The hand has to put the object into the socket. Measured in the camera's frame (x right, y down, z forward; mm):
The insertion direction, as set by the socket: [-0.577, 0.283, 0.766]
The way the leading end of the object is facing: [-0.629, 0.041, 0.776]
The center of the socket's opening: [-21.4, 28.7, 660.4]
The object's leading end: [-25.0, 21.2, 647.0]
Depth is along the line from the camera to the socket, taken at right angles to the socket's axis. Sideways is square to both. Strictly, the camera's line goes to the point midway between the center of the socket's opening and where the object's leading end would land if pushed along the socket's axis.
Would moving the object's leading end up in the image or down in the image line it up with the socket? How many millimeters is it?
down, 8.1 mm
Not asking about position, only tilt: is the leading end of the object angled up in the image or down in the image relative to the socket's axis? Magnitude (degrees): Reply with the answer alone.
up, 14°
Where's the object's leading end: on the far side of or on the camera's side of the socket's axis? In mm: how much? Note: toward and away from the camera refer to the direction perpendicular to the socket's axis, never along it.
camera's side, 8.8 mm
